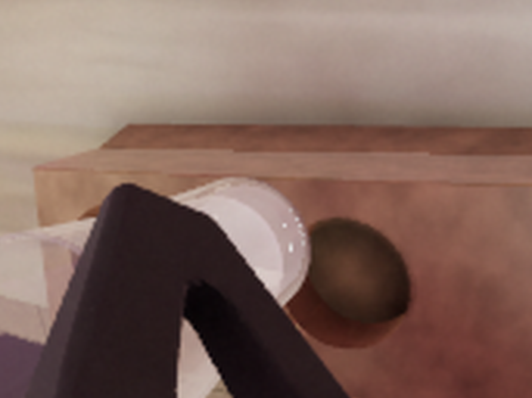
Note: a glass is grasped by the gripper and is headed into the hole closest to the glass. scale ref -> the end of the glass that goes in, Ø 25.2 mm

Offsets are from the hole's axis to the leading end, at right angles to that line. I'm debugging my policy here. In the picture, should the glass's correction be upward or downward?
Downward
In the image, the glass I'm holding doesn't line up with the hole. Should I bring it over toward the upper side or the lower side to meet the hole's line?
lower
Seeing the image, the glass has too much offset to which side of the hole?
The left
